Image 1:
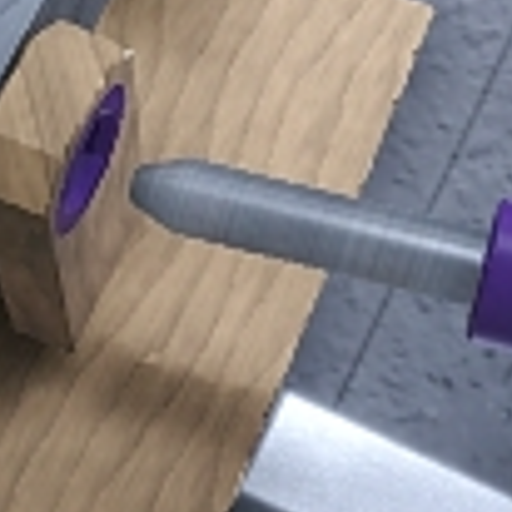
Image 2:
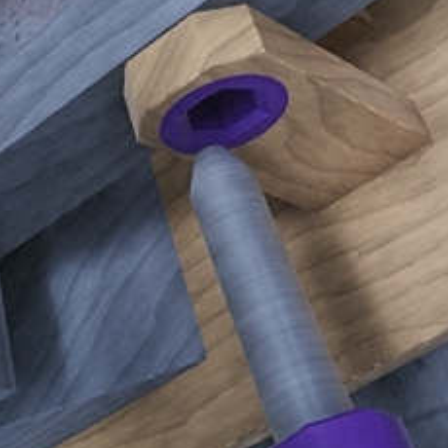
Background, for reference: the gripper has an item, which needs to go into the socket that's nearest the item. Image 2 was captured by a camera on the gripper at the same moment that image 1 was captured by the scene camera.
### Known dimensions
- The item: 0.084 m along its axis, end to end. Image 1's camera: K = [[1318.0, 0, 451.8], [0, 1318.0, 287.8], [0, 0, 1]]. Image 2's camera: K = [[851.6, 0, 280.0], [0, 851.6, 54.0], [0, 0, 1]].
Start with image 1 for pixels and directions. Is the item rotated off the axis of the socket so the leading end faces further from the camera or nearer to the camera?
Further

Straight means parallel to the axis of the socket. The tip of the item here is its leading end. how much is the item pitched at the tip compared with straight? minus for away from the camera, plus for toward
-4°

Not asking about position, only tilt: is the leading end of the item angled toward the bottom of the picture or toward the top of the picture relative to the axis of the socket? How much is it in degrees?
Down, 8°

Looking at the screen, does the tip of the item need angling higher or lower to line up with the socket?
Higher

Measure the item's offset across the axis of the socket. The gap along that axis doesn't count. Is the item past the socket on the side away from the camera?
No

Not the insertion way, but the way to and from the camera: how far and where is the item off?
3.9 mm too close to the camera

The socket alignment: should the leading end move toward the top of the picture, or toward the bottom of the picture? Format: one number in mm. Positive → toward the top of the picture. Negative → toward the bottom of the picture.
0.6
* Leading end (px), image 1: (135, 184)
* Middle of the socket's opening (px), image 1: (89, 159)
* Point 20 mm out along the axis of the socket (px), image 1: (269, 231)
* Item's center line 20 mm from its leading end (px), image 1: (326, 231)
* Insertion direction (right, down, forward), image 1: [-0.92, -0.37, -0.07]
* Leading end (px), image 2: (210, 155)
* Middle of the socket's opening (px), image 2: (225, 114)
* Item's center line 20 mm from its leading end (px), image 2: (265, 297)
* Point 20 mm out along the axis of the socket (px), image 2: (276, 256)
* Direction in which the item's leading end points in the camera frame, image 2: [-0.34, -0.66, 0.67]
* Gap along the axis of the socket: 6.0 mm
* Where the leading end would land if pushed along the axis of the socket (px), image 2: (196, 115)
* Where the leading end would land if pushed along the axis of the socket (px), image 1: (79, 161)

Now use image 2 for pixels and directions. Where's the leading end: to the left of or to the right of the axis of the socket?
Left

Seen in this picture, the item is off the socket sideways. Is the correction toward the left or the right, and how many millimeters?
Toward the right, 3.4 mm
